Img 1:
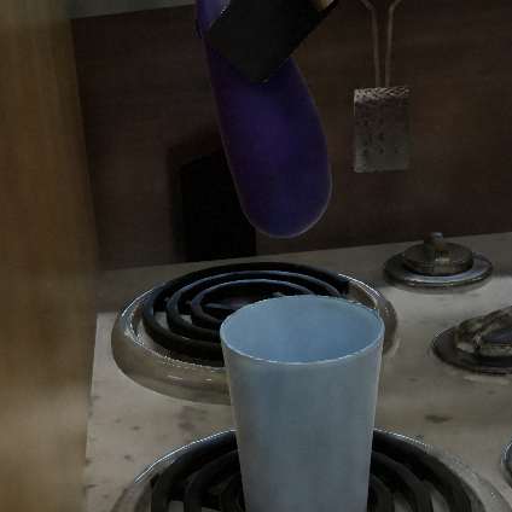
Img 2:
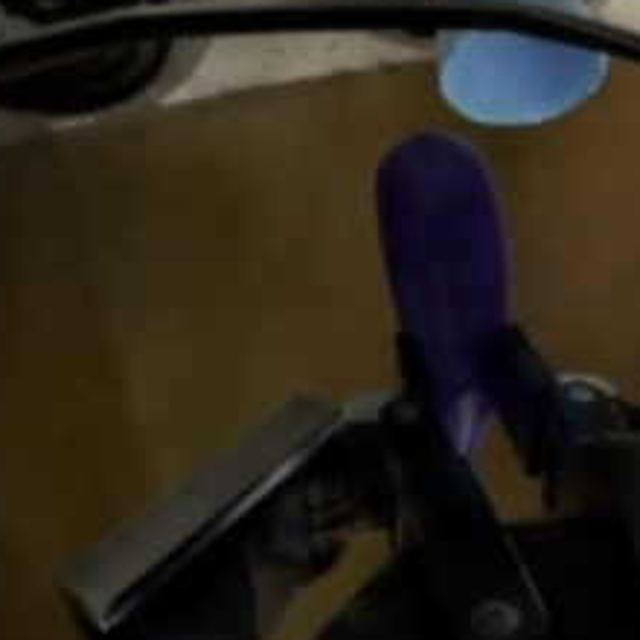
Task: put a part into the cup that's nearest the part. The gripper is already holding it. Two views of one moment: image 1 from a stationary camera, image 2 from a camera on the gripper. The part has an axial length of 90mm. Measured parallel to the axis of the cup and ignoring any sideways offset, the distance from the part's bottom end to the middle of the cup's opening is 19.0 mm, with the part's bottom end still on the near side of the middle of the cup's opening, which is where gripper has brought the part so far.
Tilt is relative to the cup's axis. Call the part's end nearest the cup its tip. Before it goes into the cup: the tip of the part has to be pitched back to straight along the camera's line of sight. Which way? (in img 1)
Toward the lens
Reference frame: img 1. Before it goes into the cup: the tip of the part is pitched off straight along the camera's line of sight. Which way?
Away from the lens
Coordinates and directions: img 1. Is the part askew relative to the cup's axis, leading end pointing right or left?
Right
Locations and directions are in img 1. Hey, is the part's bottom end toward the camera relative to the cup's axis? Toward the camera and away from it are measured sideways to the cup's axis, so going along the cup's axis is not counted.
No
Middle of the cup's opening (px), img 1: [300, 327]
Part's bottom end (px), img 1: [295, 232]
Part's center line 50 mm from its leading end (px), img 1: [251, 83]
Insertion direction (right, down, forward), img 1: [0.12, 0.90, 0.42]
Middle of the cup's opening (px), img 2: [524, 73]
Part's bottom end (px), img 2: [423, 134]
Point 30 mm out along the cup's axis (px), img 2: [545, 160]
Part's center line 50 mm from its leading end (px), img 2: [453, 322]
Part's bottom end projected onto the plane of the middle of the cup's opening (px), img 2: [415, 80]
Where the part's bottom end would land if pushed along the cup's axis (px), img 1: [296, 287]
